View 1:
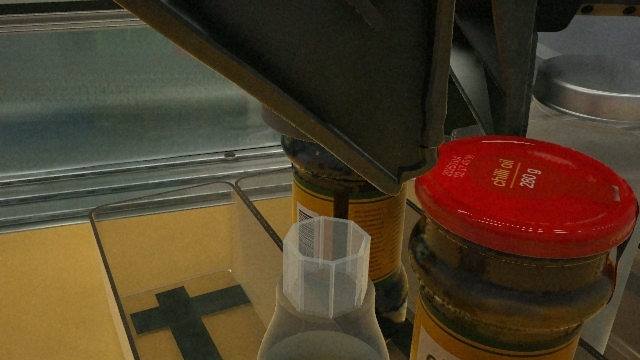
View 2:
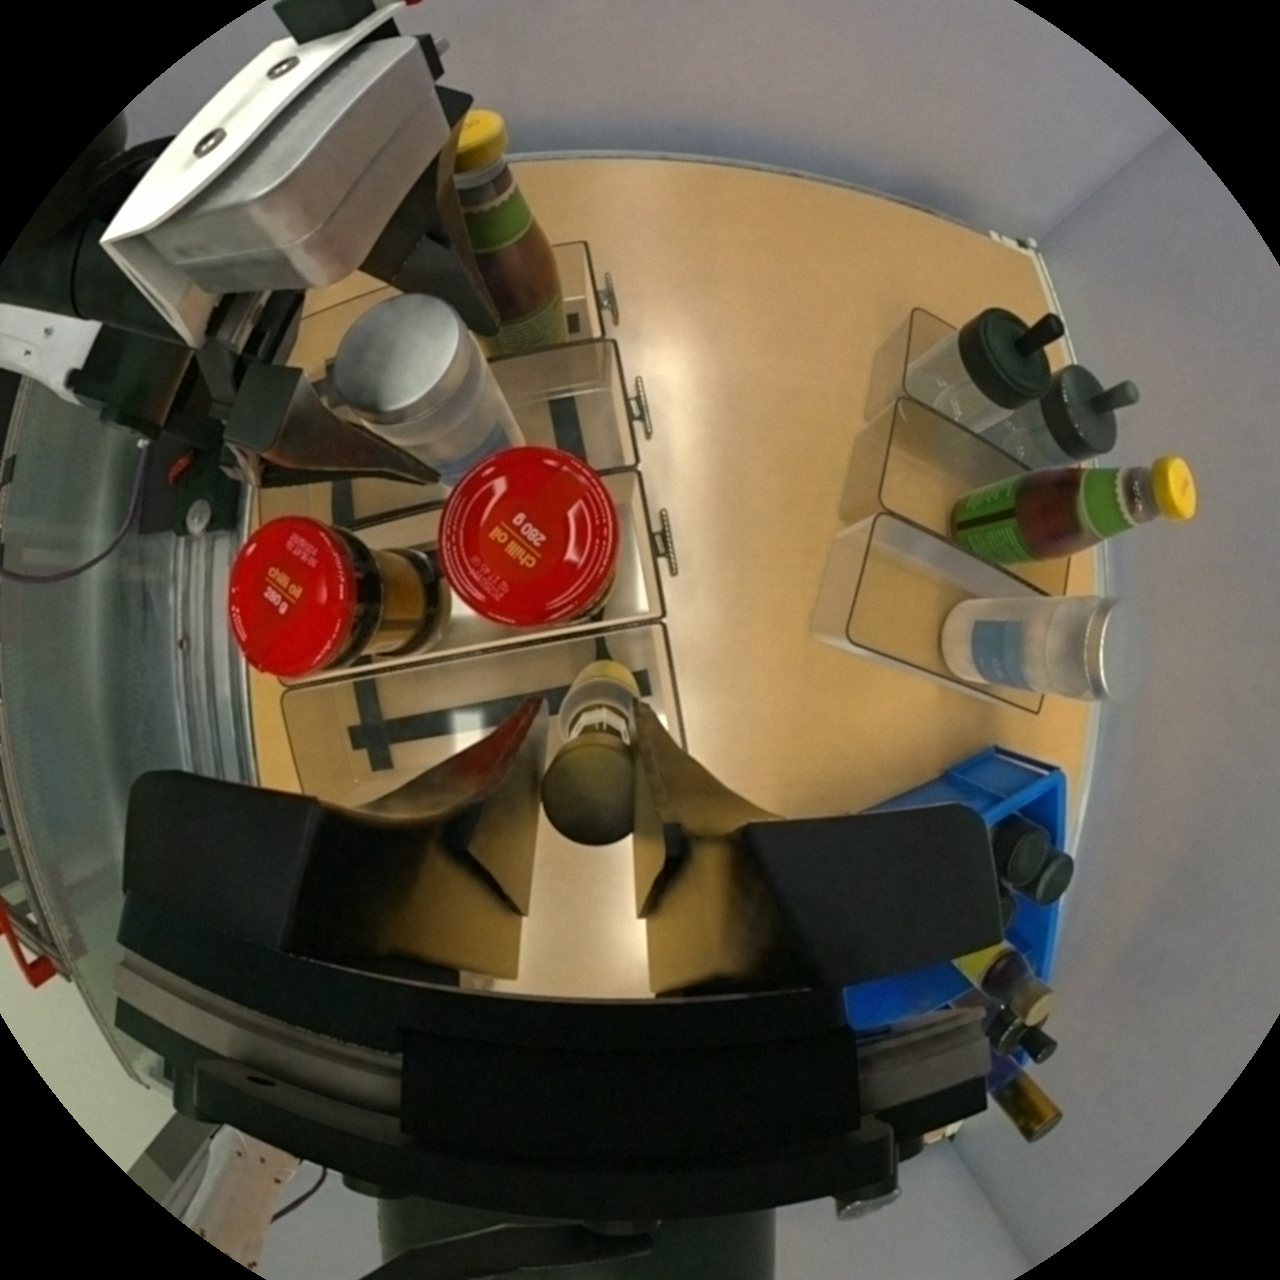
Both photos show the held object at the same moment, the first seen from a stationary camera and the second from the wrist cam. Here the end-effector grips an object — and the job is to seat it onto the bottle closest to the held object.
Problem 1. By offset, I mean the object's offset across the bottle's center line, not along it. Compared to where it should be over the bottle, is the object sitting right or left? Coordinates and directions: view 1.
left

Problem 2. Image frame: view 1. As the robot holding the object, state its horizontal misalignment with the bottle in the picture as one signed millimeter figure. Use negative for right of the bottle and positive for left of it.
+1.6 mm

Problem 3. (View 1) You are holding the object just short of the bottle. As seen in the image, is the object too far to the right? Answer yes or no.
No

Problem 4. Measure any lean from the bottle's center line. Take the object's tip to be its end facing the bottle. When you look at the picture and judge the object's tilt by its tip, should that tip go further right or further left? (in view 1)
The tip should go further right.

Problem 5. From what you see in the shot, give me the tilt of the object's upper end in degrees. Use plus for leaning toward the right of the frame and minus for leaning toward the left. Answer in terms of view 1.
4°
